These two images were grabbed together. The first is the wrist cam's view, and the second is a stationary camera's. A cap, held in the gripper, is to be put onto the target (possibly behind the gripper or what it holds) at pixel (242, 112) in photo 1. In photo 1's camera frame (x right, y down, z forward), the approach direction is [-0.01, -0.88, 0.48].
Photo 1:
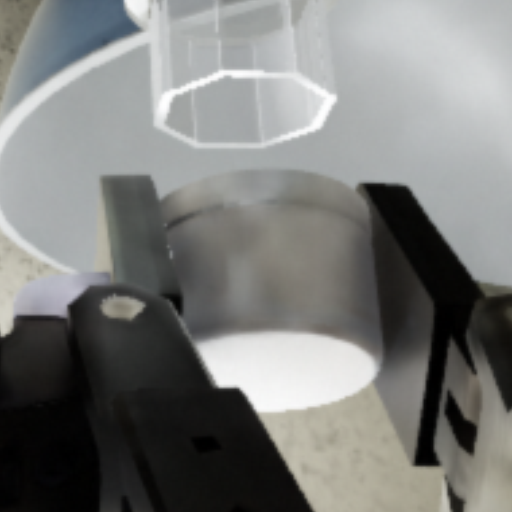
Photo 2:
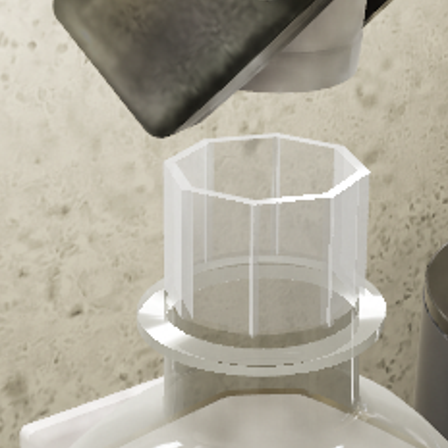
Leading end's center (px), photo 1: (254, 225)
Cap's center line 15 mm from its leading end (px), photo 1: (263, 325)
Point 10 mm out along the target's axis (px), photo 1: (248, 177)
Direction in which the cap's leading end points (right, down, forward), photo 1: [0.00, -0.80, 0.60]
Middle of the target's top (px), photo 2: (266, 165)
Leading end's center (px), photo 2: (235, 48)
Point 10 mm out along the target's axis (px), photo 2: (267, 92)
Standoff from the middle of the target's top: 15.5 mm
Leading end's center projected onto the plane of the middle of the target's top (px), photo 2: (235, 163)
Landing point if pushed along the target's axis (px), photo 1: (246, 124)
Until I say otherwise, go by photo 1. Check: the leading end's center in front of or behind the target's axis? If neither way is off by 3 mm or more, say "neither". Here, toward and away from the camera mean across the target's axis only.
Behind
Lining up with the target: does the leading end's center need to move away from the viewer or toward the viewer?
Toward
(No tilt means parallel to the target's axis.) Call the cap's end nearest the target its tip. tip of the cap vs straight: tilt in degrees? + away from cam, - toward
+8.1°
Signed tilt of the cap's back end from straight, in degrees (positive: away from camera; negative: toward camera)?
-8.1°
